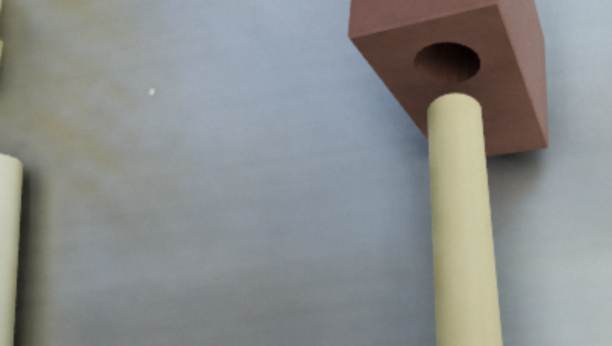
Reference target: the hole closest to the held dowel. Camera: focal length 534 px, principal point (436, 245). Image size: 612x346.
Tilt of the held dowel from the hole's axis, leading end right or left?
Left
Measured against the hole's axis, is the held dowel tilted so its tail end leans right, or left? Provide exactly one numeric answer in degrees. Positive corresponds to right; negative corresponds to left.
4
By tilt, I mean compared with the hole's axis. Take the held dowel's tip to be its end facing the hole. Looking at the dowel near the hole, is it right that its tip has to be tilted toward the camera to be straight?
Yes
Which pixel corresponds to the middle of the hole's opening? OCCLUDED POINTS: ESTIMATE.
(447, 64)
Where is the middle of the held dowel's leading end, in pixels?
(453, 109)
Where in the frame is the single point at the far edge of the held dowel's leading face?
(453, 125)
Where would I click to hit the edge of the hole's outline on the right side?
(480, 64)
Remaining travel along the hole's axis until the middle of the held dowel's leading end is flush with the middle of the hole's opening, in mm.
8.4 mm
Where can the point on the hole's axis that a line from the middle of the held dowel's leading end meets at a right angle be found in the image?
(446, 106)
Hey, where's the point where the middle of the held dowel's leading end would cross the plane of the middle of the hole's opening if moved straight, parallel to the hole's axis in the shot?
(454, 67)
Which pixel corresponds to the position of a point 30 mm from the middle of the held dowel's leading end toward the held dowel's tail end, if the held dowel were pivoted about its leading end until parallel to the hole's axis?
(450, 280)
